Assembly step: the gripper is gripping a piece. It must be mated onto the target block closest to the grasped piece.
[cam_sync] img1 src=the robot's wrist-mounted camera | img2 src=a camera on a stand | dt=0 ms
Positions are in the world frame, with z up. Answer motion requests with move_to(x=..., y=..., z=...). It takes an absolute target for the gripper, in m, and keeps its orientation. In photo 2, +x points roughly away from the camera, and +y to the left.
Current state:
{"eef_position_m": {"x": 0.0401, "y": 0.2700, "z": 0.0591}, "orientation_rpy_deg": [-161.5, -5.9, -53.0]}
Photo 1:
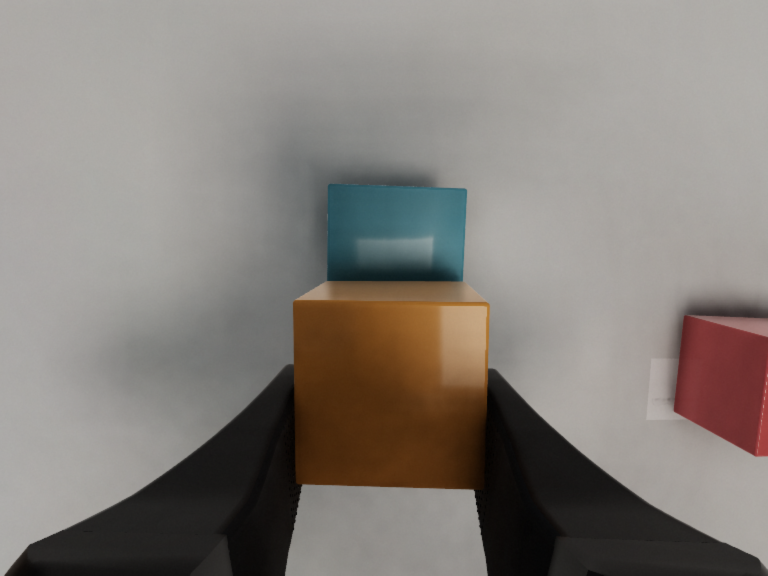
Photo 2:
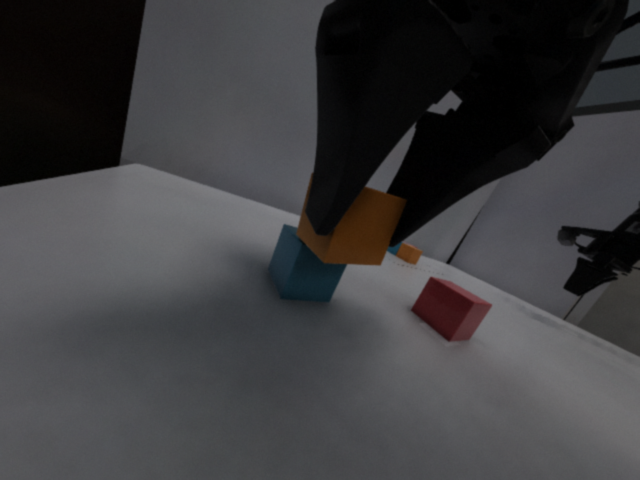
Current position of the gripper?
{"x": 0.0401, "y": 0.2700, "z": 0.0591}
